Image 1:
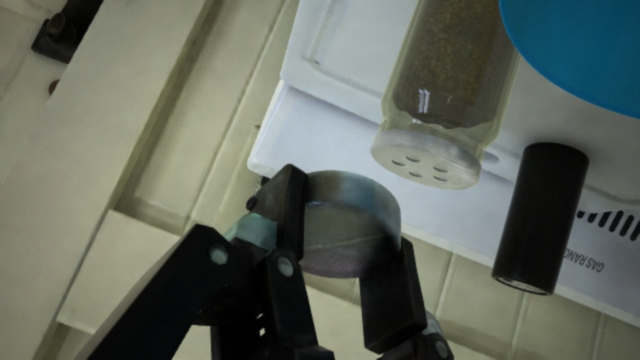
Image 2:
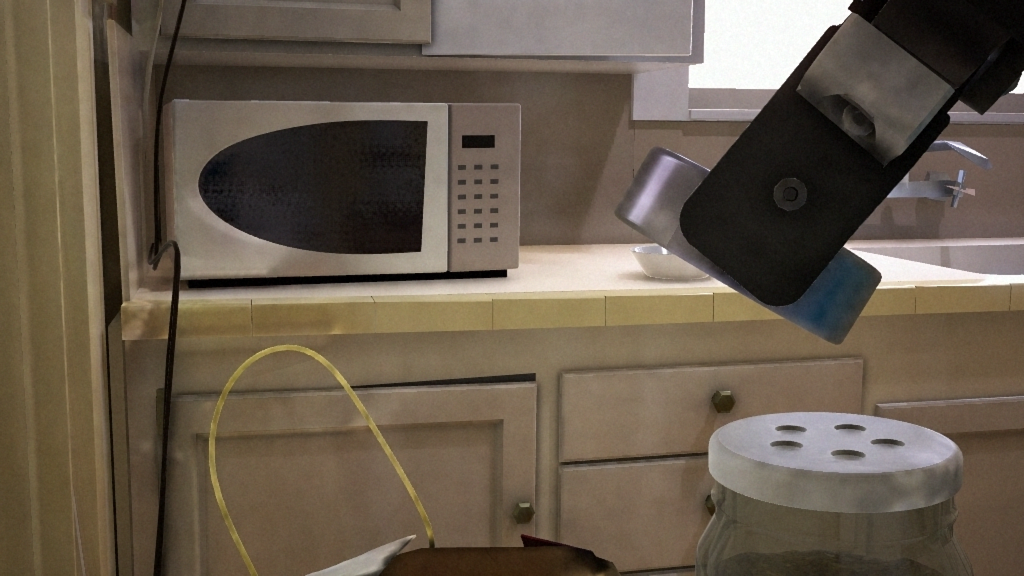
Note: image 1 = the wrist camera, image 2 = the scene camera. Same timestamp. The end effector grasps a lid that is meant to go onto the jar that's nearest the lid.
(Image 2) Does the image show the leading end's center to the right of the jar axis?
No
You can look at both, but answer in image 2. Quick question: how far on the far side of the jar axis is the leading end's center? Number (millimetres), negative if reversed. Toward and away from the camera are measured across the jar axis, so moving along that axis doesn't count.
15
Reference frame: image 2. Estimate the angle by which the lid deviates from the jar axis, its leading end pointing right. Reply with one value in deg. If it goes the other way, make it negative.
-30.1
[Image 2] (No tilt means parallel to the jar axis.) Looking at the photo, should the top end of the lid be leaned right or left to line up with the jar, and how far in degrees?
Left, 30.1°
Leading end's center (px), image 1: [336, 212]
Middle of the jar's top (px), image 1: [421, 169]
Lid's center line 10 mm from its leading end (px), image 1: [334, 235]
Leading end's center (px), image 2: [723, 279]
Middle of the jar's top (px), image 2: [832, 439]
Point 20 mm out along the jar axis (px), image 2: [834, 314]
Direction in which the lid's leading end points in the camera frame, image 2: [-0.50, 0.86, 0.13]
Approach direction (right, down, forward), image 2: [0.02, 0.99, 0.13]
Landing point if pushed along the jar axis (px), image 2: [723, 412]
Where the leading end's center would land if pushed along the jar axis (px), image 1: [358, 152]
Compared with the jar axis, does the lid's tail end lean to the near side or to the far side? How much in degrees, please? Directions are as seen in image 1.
28.3 degrees to the near side
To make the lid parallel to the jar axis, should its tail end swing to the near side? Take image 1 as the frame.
No
